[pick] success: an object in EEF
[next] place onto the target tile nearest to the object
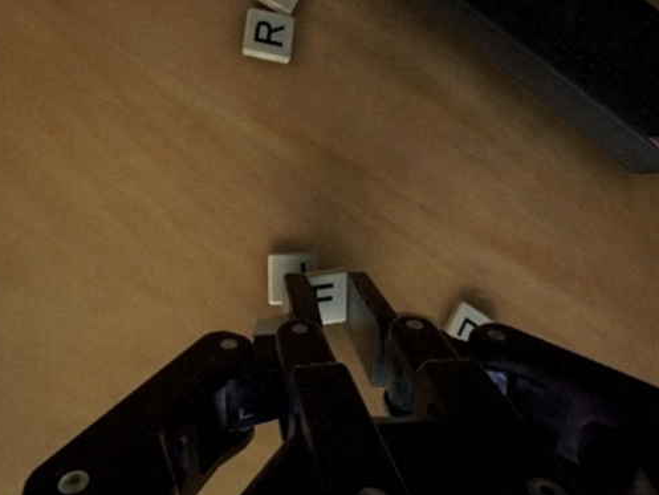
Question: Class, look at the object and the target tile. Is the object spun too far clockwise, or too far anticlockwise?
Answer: anticlockwise
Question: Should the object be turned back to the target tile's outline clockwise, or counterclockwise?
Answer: clockwise
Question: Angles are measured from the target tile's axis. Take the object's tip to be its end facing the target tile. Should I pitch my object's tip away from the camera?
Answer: No.
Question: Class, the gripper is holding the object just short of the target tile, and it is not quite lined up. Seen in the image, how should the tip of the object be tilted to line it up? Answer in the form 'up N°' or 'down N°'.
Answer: down 20°
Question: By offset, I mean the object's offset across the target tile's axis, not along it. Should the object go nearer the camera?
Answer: Yes
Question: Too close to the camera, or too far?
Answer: Too far.
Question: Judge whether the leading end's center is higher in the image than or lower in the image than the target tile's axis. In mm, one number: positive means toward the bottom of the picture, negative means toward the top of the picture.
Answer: +7
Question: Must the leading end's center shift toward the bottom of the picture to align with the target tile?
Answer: No
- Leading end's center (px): x=321, y=295
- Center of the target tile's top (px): x=295, y=278
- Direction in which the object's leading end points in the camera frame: [-0.06, -0.23, 0.97]
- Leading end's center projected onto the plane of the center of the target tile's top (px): x=315, y=295
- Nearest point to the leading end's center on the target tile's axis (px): x=300, y=277
